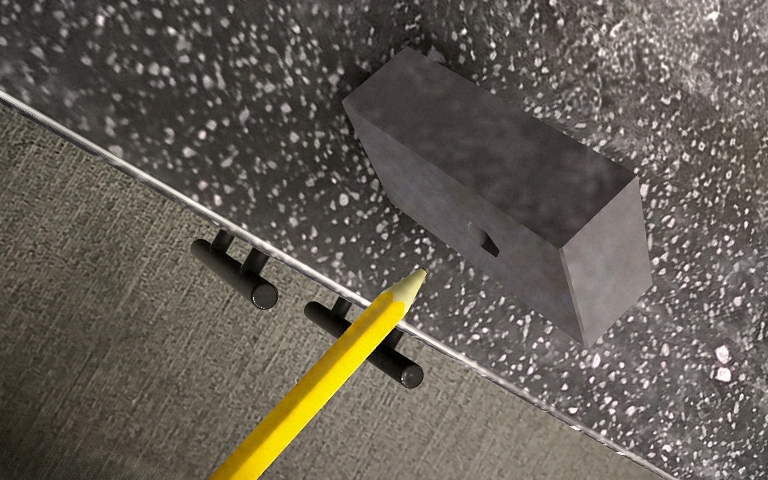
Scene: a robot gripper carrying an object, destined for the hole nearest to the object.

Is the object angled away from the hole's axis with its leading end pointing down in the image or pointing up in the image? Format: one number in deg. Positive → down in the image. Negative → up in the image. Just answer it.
-4

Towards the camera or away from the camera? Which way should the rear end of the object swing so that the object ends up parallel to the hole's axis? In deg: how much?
Away, 10°
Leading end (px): (424, 270)
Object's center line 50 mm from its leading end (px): (267, 441)
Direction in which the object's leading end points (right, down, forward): [0.64, -0.67, 0.37]
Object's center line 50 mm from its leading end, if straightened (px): (252, 428)
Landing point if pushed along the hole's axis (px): (471, 226)
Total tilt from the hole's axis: 11°
